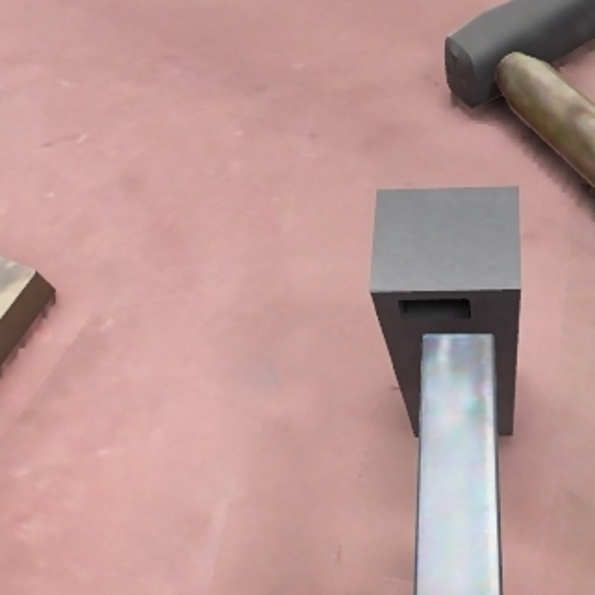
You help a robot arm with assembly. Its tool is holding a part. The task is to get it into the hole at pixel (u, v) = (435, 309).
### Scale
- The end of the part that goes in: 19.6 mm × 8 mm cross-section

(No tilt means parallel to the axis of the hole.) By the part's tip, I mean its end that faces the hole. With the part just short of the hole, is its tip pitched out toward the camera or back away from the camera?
Back away from the camera
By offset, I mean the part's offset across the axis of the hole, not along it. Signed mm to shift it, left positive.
7.0 mm
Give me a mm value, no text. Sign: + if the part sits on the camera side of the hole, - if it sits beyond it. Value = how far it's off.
4.5
